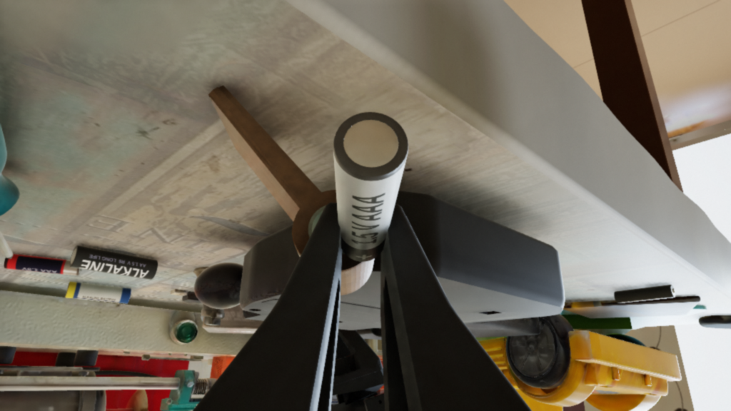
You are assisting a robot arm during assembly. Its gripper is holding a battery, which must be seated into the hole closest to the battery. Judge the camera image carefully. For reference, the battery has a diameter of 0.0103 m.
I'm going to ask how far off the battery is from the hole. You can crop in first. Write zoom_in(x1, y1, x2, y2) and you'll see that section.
zoom_in(290, 170, 450, 330)
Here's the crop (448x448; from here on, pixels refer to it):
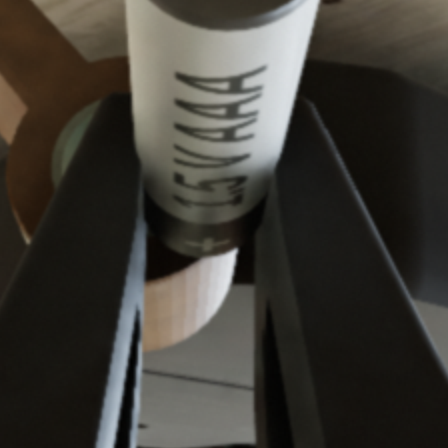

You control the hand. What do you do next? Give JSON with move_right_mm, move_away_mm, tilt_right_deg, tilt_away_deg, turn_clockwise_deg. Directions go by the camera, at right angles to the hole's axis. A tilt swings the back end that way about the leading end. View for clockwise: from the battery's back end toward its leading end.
{"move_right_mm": -6.2, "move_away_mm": 5.4, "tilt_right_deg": 0, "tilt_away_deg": -1, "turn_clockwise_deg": 0}

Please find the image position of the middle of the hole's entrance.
(128, 165)

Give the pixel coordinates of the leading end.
(202, 202)

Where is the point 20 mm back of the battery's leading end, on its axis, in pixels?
(211, 110)

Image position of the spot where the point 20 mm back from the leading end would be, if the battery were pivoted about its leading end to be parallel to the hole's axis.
(209, 114)

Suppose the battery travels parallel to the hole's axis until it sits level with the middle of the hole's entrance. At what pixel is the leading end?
(201, 223)
